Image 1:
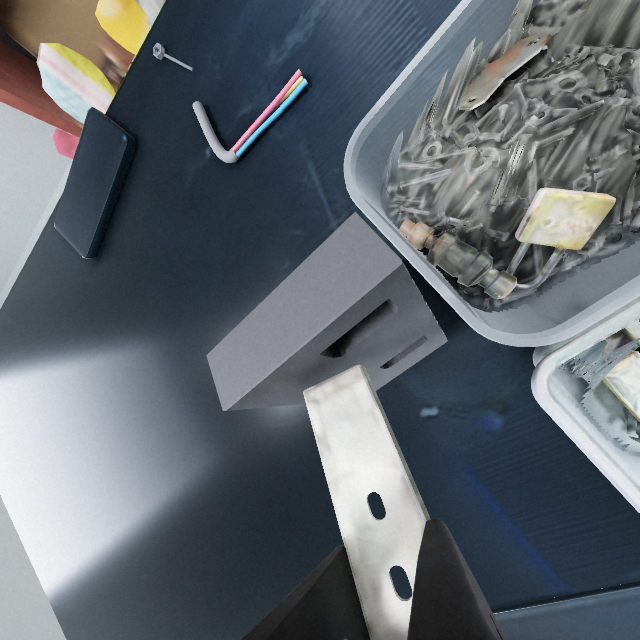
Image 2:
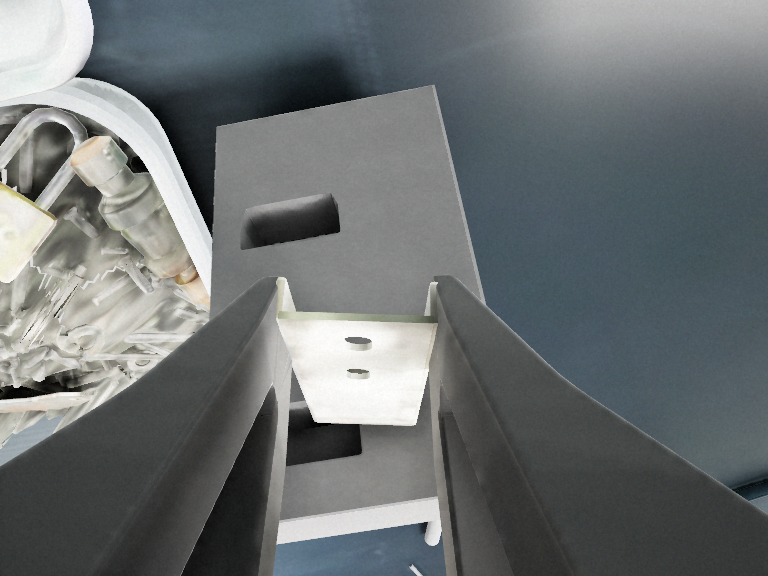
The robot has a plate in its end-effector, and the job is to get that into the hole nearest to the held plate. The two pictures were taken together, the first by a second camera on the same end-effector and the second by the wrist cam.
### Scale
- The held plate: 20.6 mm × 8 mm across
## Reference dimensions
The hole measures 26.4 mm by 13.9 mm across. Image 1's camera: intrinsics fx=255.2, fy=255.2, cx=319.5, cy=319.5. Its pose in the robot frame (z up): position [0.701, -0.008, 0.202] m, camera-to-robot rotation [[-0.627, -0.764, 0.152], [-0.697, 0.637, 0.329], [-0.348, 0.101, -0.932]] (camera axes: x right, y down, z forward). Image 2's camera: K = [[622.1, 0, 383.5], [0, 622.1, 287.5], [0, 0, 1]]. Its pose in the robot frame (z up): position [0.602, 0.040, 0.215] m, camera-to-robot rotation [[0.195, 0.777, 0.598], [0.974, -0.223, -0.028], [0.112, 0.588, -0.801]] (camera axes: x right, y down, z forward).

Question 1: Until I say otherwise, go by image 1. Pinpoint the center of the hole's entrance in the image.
x=361, y=332

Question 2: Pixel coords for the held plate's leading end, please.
x=335, y=379

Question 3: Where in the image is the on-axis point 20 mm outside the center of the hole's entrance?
x=400, y=388

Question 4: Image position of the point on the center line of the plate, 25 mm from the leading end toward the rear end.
x=365, y=466

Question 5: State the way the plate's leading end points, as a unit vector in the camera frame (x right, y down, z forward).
[-0.29, -0.80, 0.53]

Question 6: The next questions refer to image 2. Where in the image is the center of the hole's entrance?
x=298, y=432

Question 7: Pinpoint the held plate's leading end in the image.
x=365, y=405

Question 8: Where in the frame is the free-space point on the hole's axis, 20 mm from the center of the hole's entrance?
x=271, y=398

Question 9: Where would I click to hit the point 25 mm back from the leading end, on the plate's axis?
x=362, y=367

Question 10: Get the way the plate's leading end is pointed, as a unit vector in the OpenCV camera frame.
[-0.01, 0.43, 0.90]

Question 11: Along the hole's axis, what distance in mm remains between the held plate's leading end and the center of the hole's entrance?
6.8 mm

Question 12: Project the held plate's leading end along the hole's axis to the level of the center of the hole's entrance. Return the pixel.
x=371, y=416

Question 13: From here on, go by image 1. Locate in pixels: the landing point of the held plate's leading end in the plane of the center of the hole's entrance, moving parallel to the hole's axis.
x=325, y=361

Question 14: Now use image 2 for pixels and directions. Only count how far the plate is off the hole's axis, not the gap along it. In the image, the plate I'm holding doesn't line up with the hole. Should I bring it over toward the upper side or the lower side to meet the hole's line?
lower

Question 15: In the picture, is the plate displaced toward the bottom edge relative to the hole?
No

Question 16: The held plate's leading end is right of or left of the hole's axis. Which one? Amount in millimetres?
15.7 mm right

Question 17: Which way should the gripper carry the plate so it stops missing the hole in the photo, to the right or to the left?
It should carry it to the left.

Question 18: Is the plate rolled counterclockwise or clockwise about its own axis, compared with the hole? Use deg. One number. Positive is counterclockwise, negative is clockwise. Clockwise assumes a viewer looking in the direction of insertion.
-9

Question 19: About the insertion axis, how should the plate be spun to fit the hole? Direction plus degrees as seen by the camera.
CCW 9°

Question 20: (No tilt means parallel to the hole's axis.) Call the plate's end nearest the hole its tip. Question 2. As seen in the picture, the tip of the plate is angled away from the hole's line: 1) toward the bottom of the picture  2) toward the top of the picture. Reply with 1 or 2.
2

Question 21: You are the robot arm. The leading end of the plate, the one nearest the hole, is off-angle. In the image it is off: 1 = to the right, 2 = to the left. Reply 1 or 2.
2

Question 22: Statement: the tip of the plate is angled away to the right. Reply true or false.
false

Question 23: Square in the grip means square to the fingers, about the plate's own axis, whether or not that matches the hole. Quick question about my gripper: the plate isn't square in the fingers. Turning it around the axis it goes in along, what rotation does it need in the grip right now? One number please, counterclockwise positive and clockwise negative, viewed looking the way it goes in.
3°

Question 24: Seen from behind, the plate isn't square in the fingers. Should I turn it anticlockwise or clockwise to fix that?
anticlockwise
